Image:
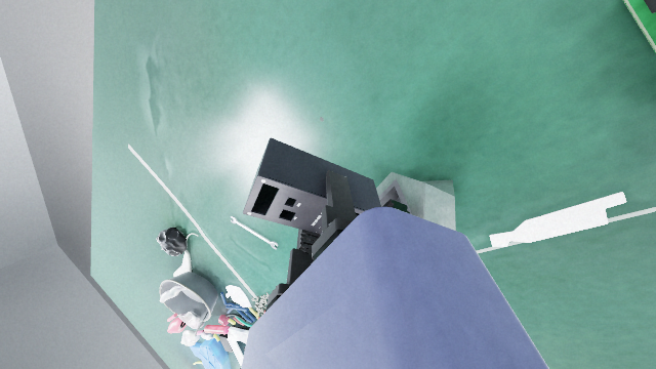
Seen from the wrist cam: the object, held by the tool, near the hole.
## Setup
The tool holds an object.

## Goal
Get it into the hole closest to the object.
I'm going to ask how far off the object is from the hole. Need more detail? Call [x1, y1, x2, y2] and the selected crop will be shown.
[190, 100, 450, 360]
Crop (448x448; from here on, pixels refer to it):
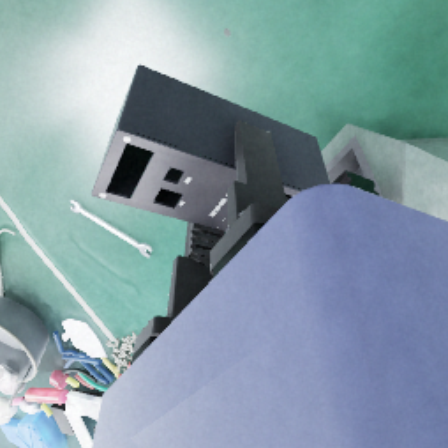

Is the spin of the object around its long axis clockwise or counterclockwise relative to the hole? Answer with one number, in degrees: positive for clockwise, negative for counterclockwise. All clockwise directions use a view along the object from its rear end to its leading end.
1.2

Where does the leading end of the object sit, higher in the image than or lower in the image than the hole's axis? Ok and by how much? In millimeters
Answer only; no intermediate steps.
1.0 mm lower

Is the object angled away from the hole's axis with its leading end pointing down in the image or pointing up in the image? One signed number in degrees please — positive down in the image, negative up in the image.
-0.3

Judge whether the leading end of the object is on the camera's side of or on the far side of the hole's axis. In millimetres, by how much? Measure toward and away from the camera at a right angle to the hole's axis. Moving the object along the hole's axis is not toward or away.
2.4 mm to the camera's side

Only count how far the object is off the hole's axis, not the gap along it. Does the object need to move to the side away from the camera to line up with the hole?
Yes

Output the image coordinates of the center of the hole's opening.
x=338, y=202

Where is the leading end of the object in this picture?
x=303, y=192

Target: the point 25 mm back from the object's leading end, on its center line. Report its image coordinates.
x=261, y=177

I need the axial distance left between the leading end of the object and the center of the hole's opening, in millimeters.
24.7

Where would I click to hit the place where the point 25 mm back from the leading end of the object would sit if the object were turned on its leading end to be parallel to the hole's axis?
x=261, y=177
